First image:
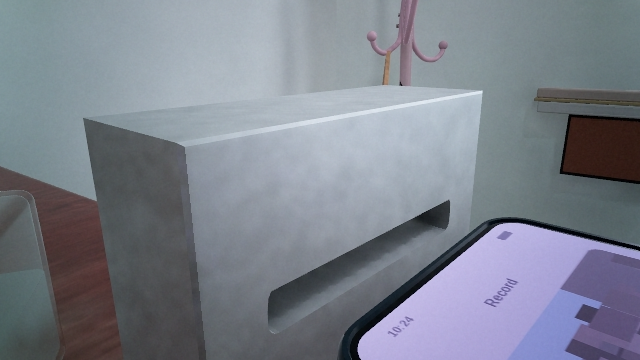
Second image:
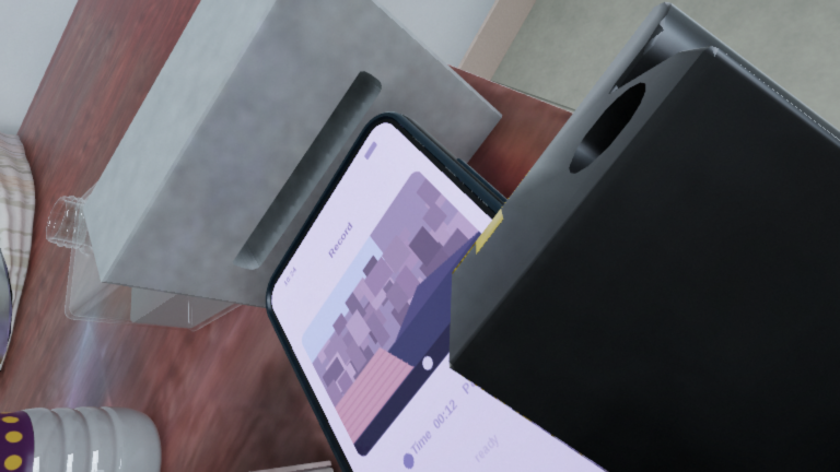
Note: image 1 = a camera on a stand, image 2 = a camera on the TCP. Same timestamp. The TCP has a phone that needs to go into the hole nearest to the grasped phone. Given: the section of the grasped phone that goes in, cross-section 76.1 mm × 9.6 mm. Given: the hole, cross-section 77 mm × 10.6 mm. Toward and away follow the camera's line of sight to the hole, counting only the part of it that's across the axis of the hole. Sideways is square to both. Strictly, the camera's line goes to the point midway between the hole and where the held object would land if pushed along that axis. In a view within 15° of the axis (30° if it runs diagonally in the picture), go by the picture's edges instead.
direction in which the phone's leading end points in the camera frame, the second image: [-0.52, -0.60, 0.61]
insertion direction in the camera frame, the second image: [-0.54, -0.58, 0.60]
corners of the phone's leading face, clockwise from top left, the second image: [370, 112], [392, 123], [287, 286], [263, 283]
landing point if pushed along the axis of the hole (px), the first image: [376, 260]
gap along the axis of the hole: 14.3 mm
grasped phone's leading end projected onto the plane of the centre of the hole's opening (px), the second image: [306, 182]
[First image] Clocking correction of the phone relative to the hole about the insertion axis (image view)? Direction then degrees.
CW 5 deg
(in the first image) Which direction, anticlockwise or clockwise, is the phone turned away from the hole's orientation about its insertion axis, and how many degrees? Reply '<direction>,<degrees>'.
anticlockwise,5
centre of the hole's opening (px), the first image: [380, 253]
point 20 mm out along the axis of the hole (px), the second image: [333, 211]
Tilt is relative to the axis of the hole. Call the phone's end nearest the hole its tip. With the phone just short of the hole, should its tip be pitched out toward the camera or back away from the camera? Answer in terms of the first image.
Out toward the camera
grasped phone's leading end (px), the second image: [325, 206]
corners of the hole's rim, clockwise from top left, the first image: [266, 293], [451, 198], [448, 228], [268, 339]
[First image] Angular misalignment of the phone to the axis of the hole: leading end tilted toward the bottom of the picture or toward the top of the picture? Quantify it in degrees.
0°
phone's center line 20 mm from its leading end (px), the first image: [508, 311]
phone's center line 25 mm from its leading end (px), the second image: [361, 256]
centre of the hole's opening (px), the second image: [305, 177]
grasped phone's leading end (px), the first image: [424, 278]
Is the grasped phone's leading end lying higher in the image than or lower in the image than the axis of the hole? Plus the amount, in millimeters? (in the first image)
2.0 mm lower
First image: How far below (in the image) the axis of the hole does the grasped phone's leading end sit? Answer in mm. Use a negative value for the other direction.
2.0
